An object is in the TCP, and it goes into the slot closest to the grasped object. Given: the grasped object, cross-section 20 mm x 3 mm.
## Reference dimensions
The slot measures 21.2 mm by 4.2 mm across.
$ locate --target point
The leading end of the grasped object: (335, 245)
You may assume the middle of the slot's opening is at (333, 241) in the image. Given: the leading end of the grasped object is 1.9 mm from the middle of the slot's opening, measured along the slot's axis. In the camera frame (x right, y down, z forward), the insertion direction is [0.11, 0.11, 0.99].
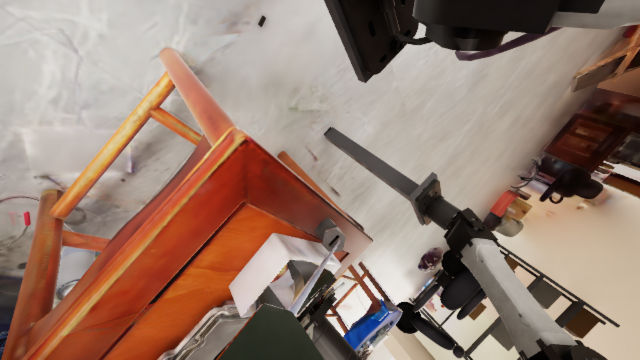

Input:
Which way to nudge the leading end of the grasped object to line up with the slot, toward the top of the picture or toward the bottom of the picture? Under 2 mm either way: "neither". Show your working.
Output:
Leading end at (335, 245), slot at (333, 241)
Gap along the axis ≈ 1.9 mm
Pushed straight in, it lands at (335, 245)
Its miss has a component of 4.3 px toward the bottom of the picture
Scale that way ≈ 0.73 px/mm
Offset = 4.3 / 0.73 = 5.9 mm
Final answer: up
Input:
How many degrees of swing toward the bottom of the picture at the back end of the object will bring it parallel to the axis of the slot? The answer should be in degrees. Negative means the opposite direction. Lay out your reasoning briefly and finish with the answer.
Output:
Leading end at (335, 245)
50 mm back along its center line: (331, 251)
If it were straight, that would be at (333, 252)
The difference has a component of 1.5 px toward the top of the picture
At about 0.87 px/mm, that's 1.5 / 0.87 = 1.7 mm
Its back end leans asin(1.7 / 50) = 2° that way, so its leading end points toward the bottom of the picture
Final answer: 2
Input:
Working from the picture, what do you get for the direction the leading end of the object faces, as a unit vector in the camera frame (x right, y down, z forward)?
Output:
[0.15, 0.14, 0.98]
